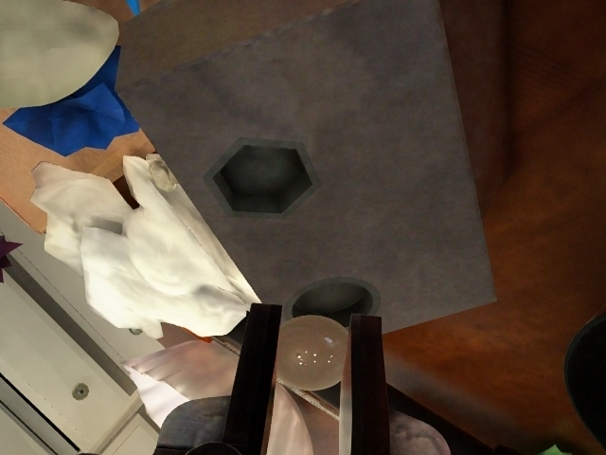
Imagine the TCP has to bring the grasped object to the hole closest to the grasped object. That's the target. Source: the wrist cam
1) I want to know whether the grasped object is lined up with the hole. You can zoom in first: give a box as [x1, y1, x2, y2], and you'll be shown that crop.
[120, 175, 400, 455]
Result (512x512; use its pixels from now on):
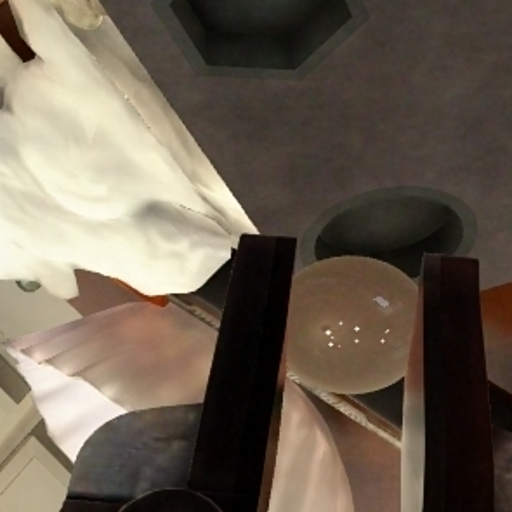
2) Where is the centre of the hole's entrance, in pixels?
(389, 242)
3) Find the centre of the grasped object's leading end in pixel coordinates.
(352, 303)
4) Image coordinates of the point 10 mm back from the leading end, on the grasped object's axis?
(349, 358)
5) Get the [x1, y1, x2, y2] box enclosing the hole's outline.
[315, 195, 463, 284]
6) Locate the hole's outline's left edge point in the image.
(314, 254)
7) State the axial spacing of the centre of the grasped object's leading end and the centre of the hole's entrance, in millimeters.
16
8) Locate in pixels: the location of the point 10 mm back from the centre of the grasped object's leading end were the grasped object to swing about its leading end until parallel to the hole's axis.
(362, 372)
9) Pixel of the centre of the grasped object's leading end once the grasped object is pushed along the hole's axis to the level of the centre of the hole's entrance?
(337, 202)
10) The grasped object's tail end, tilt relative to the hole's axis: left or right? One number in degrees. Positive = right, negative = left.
-7
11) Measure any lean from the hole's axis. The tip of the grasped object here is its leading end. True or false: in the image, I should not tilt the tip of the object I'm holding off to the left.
False
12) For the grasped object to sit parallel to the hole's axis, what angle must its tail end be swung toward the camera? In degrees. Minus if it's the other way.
-17
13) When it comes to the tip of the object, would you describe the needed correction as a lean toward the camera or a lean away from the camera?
Toward
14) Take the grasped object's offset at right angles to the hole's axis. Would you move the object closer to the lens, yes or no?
No
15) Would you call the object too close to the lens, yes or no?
Yes
